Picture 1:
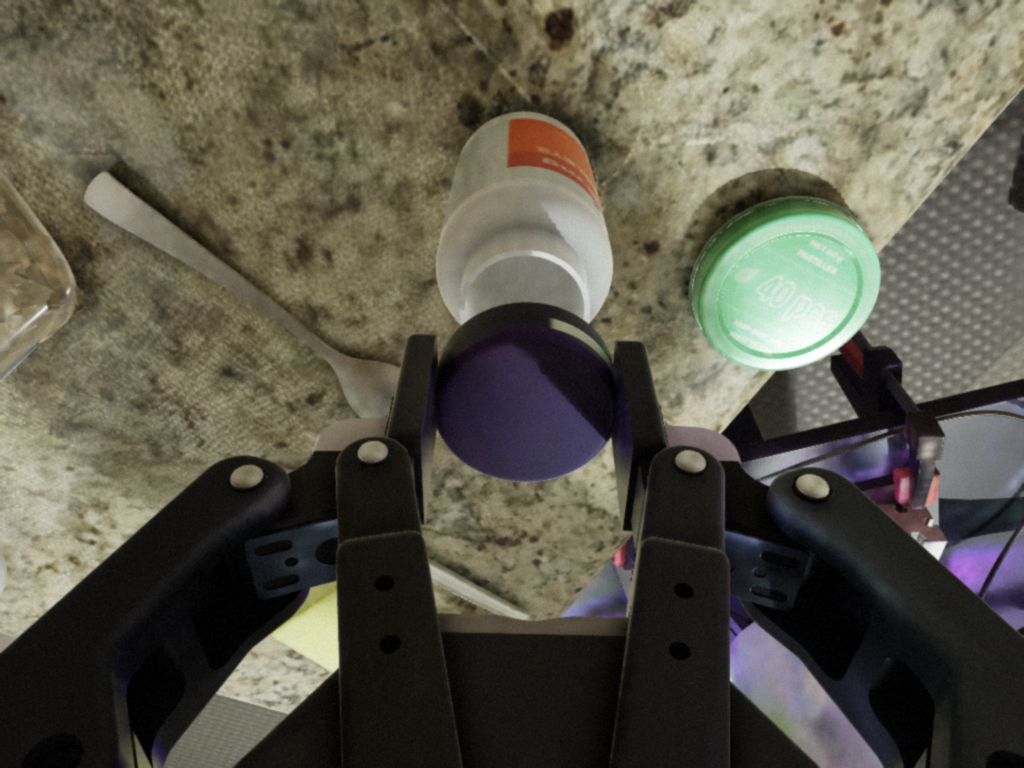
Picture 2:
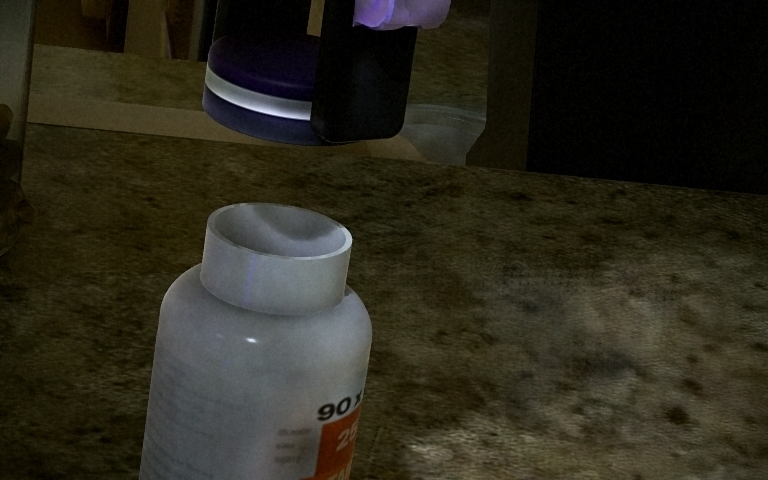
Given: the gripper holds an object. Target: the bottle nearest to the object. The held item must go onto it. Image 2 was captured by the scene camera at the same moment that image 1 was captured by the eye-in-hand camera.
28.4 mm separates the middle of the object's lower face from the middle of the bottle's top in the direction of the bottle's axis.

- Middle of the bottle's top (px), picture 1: [524, 310]
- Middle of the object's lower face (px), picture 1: [525, 378]
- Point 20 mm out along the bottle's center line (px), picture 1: [525, 351]
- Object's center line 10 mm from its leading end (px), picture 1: [525, 404]
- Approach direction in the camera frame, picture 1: [0.01, -0.57, 0.82]
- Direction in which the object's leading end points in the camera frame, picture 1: [0.01, -0.57, 0.82]
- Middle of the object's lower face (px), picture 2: [289, 116]
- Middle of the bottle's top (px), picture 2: [280, 230]
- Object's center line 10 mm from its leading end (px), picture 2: [295, 74]
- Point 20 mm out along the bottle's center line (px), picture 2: [291, 149]
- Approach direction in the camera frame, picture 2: [-0.15, 0.92, 0.36]
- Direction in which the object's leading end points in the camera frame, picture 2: [-0.15, 0.92, 0.37]
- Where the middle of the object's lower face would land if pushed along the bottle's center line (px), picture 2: [273, 231]
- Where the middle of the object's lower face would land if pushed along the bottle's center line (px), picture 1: [524, 317]
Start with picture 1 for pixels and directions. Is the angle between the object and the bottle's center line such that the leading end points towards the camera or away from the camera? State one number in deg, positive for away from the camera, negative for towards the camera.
0
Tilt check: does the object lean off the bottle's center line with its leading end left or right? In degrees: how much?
0°
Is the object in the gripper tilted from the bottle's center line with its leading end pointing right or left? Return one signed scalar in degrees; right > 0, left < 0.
0
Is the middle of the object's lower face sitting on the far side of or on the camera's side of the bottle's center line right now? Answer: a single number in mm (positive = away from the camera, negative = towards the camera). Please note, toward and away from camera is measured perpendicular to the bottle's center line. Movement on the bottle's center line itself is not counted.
+2
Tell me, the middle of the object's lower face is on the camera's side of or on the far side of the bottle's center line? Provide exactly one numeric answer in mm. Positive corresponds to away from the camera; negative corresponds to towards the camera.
+2
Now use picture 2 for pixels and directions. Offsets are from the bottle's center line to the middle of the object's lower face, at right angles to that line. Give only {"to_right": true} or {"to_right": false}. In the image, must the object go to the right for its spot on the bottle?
{"to_right": true}
